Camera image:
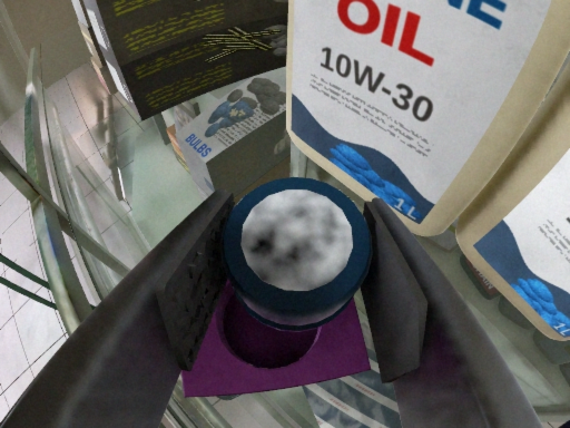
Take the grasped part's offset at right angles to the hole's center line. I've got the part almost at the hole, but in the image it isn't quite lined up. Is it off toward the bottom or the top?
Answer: top
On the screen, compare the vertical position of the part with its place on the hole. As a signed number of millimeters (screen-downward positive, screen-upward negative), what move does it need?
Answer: +10.8 mm
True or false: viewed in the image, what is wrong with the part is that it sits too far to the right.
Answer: True
